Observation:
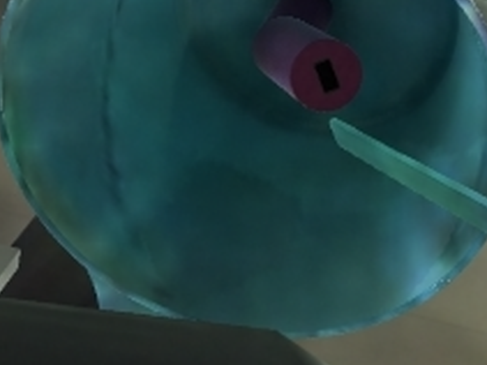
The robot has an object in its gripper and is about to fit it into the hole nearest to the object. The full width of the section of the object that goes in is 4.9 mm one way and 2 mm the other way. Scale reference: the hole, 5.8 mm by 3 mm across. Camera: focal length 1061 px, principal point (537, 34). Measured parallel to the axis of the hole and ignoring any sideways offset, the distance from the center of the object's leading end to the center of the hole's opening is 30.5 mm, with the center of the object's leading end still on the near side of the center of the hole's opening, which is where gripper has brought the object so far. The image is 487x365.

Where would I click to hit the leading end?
(336, 131)
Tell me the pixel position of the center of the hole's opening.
(327, 76)
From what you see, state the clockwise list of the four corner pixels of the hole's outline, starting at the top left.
(314, 65), (329, 58), (339, 86), (325, 93)
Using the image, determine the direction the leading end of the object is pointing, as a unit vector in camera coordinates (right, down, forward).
[-0.53, -0.11, 0.84]
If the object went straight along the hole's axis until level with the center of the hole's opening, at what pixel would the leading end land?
(292, 95)
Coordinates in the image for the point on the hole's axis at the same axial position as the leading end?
(375, 108)
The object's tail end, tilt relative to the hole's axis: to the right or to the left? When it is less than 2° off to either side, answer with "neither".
right
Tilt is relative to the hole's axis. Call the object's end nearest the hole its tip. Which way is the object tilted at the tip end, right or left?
Left
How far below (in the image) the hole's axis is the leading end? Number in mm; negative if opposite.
+3.2
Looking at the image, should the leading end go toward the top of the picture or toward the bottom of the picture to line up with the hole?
up
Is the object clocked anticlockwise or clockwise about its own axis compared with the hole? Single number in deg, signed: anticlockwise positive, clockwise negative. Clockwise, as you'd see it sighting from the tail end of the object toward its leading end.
+1.4
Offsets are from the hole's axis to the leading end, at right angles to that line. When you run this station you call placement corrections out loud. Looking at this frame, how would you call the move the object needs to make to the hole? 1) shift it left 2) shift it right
2
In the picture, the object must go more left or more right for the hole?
More right
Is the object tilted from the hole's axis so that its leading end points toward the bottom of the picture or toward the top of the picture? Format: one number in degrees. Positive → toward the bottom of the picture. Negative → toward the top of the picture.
+1.0
